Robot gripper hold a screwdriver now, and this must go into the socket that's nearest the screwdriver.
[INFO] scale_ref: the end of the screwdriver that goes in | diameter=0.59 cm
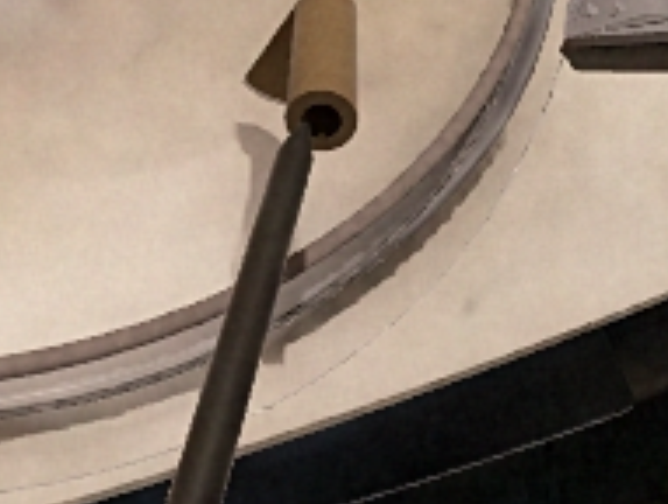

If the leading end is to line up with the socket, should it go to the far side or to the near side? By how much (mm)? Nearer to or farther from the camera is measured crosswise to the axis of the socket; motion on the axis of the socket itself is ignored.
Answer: 1 mm to the far side
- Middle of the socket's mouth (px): (321, 121)
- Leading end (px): (304, 125)
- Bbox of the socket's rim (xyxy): [301, 103, 341, 138]
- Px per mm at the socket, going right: 6.0
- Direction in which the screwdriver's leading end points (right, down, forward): [0.12, -0.49, 0.87]
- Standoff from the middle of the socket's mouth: 3 mm
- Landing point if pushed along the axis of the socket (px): (304, 117)
